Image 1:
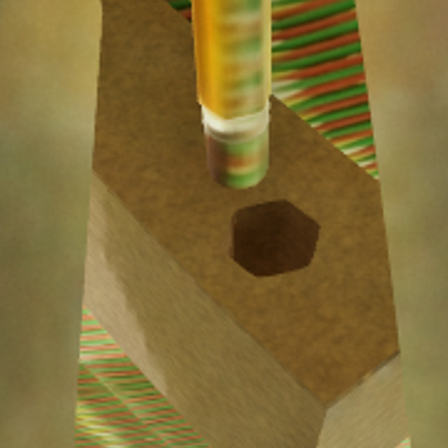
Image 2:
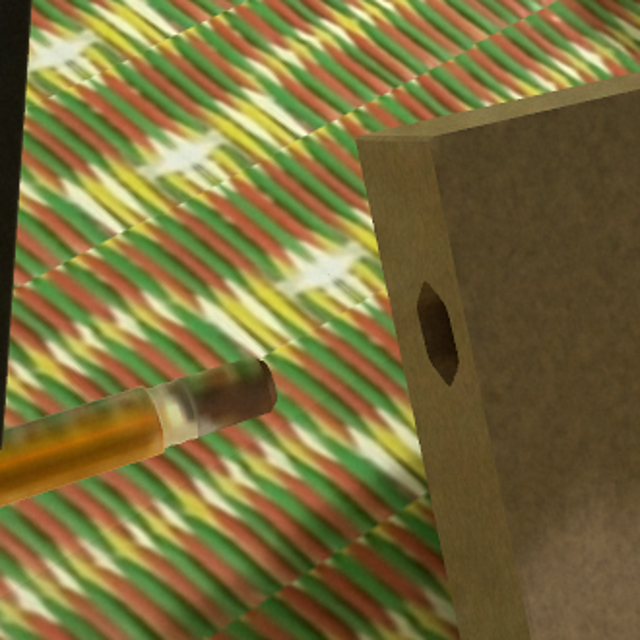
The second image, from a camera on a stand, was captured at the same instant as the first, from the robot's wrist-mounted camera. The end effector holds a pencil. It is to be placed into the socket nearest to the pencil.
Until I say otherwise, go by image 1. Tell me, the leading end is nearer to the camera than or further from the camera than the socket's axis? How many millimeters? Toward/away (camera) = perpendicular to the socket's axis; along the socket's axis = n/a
Nearer, 6 mm
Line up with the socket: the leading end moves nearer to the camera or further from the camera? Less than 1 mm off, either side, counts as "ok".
Further
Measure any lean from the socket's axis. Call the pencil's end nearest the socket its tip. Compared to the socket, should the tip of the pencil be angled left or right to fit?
Left.
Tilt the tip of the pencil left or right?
Left
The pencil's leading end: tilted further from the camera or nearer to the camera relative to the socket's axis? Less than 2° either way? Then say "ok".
ok
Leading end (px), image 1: (238, 171)
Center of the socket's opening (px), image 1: (271, 237)
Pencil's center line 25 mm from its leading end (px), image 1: (232, 23)
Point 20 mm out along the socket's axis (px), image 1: (281, 152)
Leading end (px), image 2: (269, 381)
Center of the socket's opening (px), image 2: (437, 333)
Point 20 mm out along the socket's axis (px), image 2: (281, 374)
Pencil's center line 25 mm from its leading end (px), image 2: (59, 449)
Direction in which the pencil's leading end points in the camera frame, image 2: [0.90, -0.29, 0.33]
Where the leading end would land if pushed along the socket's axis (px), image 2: (456, 332)
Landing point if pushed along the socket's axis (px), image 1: (231, 270)
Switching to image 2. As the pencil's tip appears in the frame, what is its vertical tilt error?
Tip tilted up
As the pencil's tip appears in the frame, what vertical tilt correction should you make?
Tip tilted down
